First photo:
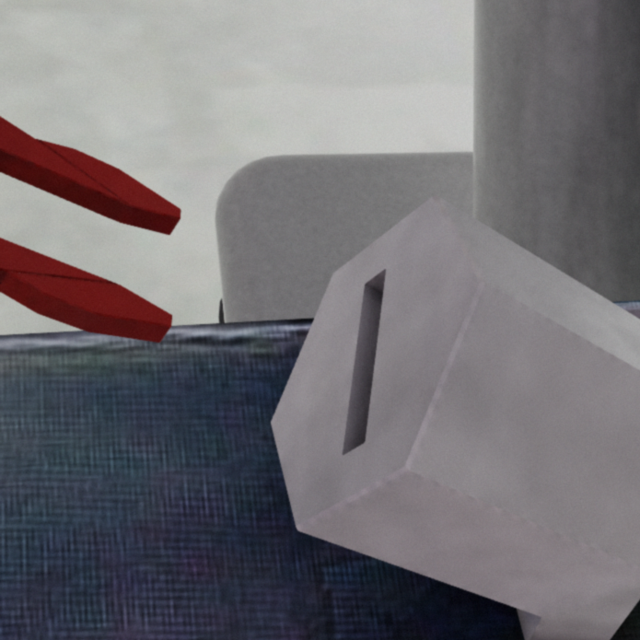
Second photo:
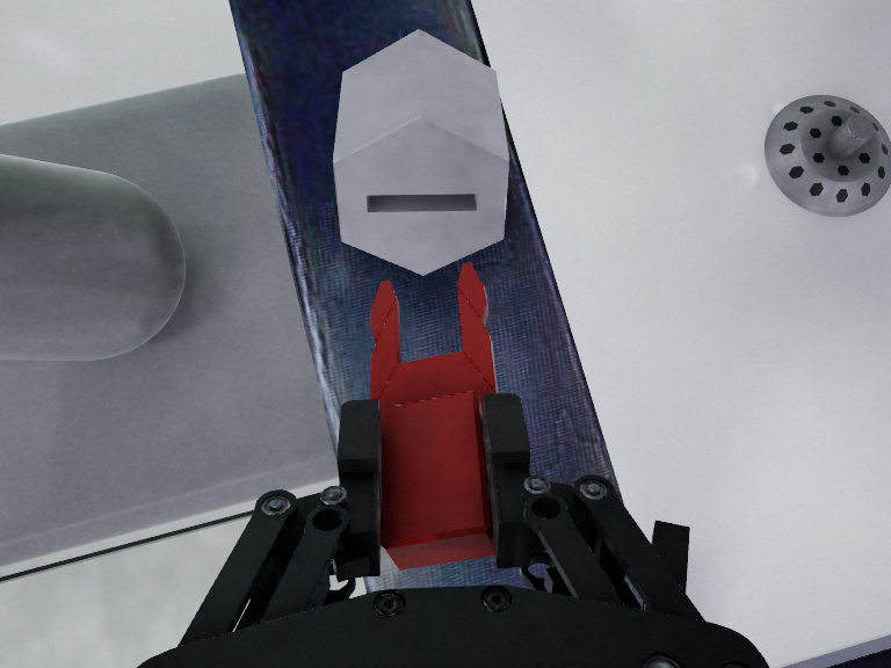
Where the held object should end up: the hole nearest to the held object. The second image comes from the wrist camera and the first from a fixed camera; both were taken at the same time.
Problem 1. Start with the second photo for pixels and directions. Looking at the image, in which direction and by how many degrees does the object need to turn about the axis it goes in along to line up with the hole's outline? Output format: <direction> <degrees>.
clockwise 15

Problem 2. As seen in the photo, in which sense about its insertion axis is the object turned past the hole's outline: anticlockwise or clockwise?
anticlockwise

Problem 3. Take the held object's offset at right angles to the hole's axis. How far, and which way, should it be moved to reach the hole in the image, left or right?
0.9 mm left

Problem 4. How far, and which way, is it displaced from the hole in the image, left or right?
0.9 mm right

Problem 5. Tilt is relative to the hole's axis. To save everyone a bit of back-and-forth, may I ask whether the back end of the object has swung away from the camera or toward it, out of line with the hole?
Away

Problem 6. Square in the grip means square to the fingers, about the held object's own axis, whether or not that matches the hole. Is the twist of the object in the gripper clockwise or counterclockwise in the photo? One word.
counterclockwise
